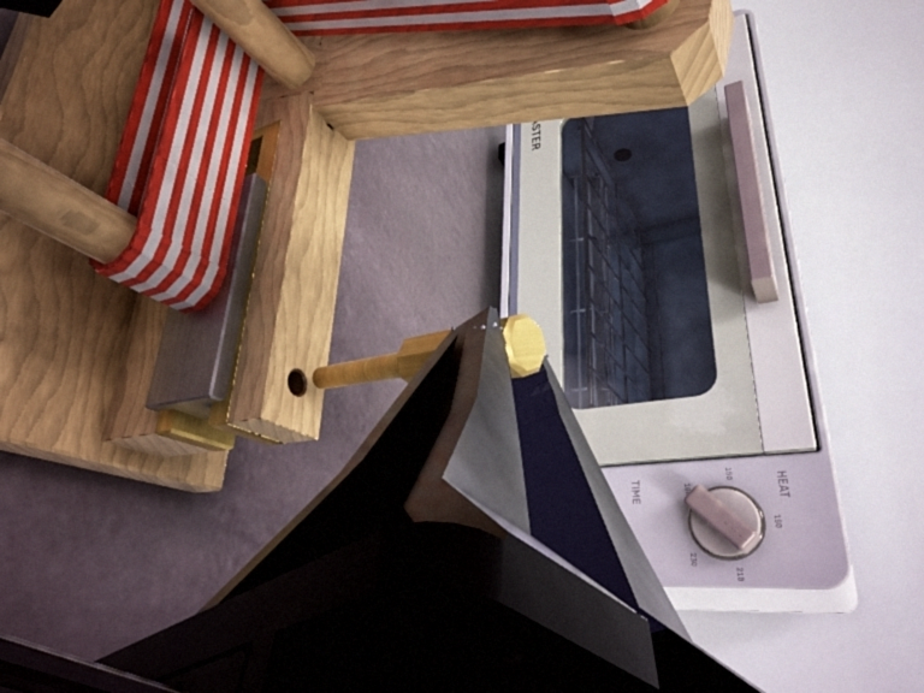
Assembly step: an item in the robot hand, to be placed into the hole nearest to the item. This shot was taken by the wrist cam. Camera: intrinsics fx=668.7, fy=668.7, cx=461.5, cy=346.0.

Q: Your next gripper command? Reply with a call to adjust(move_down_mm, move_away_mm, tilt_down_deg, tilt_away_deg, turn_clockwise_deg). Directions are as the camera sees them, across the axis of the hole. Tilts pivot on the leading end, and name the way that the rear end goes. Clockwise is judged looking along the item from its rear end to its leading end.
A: adjust(0.2, -4.0, 0, 19, 0)
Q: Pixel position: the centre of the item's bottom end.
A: (319, 378)
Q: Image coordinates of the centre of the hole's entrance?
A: (297, 382)
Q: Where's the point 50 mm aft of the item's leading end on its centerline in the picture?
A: (438, 358)
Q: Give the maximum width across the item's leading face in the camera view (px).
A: 22 px
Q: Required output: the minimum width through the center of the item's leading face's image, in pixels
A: 19 px
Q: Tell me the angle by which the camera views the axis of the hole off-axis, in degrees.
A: 48°
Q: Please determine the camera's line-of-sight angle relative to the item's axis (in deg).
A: 31°
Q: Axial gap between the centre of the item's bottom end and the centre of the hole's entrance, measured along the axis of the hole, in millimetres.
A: 4 mm
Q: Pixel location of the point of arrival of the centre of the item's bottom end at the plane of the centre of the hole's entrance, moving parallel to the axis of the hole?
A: (307, 380)
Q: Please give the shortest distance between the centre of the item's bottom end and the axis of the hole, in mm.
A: 4 mm
